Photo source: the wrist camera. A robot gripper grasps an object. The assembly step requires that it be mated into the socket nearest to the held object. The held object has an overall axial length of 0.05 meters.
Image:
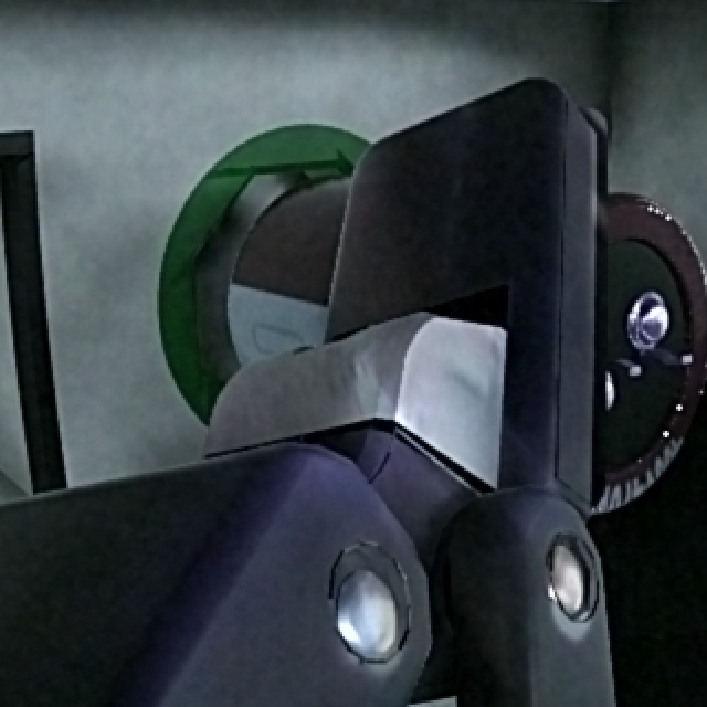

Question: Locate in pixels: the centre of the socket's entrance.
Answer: (309,294)
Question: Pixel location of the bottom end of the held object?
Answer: (329,296)
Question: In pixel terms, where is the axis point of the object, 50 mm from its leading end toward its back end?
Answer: (657,364)
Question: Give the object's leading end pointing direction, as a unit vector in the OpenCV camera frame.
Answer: [-0.72, -0.02, 0.70]
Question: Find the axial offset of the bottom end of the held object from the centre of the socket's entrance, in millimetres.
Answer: 6.9 mm
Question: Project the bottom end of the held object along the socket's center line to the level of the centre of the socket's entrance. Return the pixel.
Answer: (298,290)
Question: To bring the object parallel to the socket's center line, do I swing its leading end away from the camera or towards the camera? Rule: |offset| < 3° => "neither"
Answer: neither
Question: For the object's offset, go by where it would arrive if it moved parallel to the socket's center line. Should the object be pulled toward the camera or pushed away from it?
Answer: pushed
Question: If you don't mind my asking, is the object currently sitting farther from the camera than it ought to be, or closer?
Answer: closer
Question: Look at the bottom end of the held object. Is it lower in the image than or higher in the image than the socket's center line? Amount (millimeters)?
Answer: higher, 0.2 mm
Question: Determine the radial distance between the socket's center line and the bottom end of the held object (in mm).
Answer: 1.9 mm
